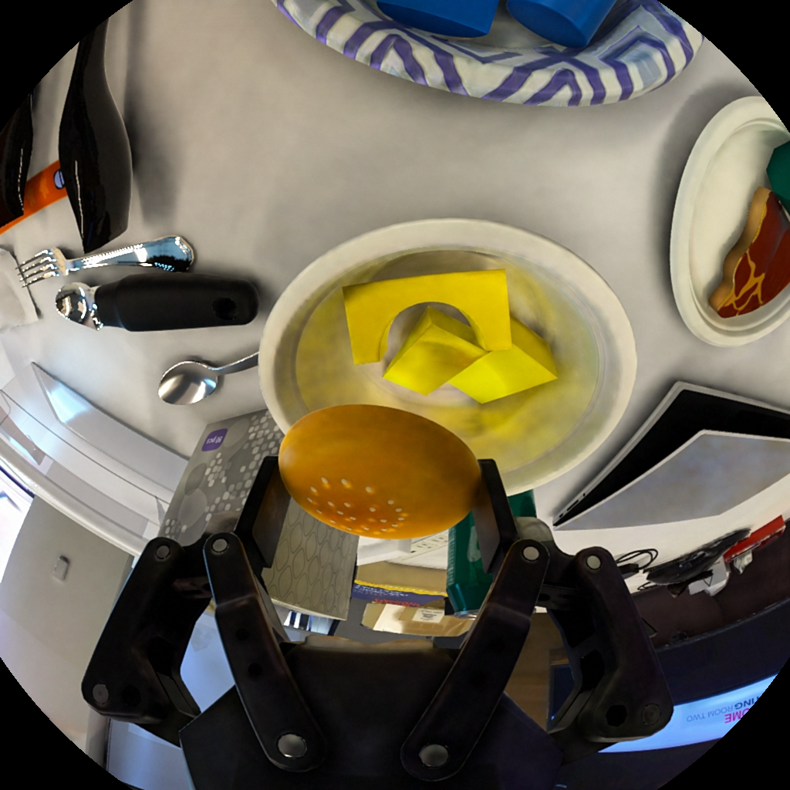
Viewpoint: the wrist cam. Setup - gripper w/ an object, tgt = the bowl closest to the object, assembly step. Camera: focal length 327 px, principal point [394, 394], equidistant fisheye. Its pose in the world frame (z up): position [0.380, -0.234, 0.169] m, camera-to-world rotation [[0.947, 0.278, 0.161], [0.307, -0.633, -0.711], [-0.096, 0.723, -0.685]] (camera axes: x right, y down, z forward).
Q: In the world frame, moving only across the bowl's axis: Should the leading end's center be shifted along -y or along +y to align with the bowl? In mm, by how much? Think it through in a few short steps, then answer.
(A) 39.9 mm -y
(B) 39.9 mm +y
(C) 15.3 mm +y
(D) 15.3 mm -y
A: Move right ≈ 25.1 mm, along [0.95, 0.32, 0.00]
Move farther from the camera ≈ -7.6 mm, along [0.32, -0.95, 0.00]
y: 25.1 × 0.32 + -7.6 × -0.95 = 15.3 mm
Answer: C
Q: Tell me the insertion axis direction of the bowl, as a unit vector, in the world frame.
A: [0.00, 0.00, -1.00]
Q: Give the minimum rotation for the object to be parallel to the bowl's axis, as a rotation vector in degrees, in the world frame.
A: [2, 1, 0]
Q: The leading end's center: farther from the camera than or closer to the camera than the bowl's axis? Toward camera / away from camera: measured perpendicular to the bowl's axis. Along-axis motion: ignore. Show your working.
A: Leading end at [379, 473], bowl at [449, 417]
Gap along the axis ≈ 22.9 mm
Pushed straight in, it lands at [386, 425]
Its miss has a component of 11.8 px farther from the camera
Scale that way ≈ 1.56 px/mm
Offset = 11.8 / 1.56 = 7.6 mm
Answer: Farther
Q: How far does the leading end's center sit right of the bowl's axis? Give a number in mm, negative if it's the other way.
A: -25.1
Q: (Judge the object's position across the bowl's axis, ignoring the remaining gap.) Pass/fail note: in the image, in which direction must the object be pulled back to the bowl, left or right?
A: Right
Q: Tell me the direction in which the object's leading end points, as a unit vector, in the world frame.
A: [0.02, -0.04, -1.00]
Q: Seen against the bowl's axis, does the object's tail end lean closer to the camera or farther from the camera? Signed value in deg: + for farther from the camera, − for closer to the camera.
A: -3
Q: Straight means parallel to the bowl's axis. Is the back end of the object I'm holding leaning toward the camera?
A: Yes.
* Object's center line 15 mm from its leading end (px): [374, 508]
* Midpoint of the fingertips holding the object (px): [379, 462]
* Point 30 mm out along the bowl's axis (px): [449, 485]
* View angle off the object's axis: 58 degrees
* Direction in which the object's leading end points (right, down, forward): [0.10, -0.69, 0.72]
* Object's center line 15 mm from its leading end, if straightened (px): [374, 509]
